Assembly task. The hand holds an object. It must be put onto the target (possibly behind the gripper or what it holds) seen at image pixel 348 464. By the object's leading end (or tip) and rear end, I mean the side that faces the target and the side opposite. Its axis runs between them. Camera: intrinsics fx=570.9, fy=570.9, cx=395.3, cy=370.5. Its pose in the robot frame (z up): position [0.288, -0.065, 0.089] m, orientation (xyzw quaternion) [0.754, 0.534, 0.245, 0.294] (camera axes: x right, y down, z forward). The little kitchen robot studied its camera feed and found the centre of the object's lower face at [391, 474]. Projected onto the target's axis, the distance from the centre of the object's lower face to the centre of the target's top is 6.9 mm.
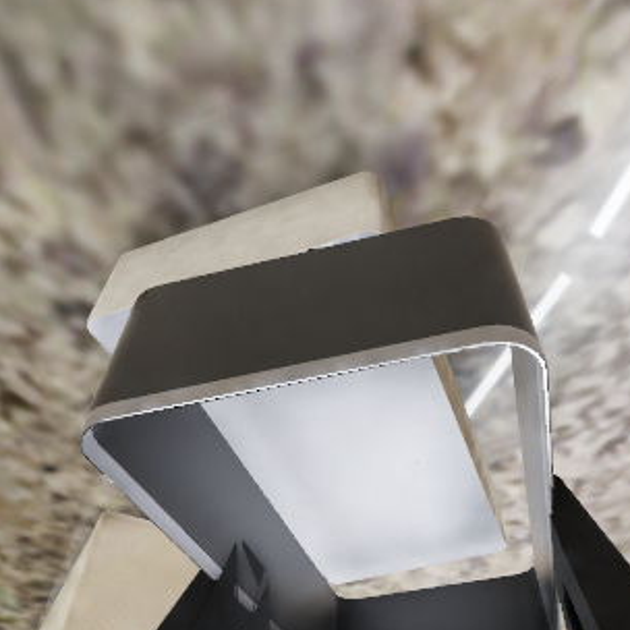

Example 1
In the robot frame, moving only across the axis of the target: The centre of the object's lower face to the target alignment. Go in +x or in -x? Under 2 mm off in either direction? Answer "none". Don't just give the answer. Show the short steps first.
Move right ≈ -8.5 mm, along [0.33, 0.95, 0.00]
Move away from the camera ≈ 5.8 mm, along [0.95, -0.33, 0.00]
x: -8.5 × 0.33 + 5.8 × 0.95 = 2.7 mm
So: +x
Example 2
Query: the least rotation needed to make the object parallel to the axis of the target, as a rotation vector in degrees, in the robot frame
[0, 0, 0]
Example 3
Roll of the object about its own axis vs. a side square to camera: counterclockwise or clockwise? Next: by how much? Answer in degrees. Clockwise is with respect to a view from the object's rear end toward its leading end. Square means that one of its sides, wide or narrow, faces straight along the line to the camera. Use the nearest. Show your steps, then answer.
Across its leading end, its midline runs from [263, 497] to [526, 450]
Square to the camera, that would run from [256, 483] to [525, 465]
So it's rolled about 11° counterclockwise
So: 11 deg counterclockwise
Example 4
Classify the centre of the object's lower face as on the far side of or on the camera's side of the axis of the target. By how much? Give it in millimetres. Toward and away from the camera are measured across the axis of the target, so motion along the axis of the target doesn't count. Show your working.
Leading end at [391, 474], target at [348, 464]
Gap along the axis ≈ 6.9 mm
Pushed straight on, it lands at [389, 446]
Its miss has a component of 17.2 px towards the camera
Scale that way ≈ 2.95 px/mm
Offset = 17.2 / 2.95 = 5.8 mm
So: 5.8 mm to the camera's side
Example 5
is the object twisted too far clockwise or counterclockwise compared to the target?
clockwise
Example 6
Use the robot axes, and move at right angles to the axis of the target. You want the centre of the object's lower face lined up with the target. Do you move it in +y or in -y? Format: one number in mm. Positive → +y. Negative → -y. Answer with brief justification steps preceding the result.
Move right ≈ -8.5 mm, along [0.33, 0.95, 0.00]
Move away from the camera ≈ 5.8 mm, along [0.95, -0.33, 0.00]
y: -8.5 × 0.95 + 5.8 × -0.33 = -10.0 mm
So: -10.0
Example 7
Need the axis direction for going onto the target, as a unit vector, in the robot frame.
[0.00, 0.00, -1.00]
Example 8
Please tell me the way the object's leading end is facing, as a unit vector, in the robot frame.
[0.00, 0.00, -1.00]
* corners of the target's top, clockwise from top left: [75, 320], [383, 221], [510, 550], [331, 586]
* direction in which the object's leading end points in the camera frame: [-0.06, -0.70, 0.71]
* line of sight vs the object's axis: 55 deg
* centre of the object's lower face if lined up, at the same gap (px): [348, 493]
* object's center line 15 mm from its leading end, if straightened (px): [395, 546]
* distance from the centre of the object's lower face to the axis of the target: 10.3 mm
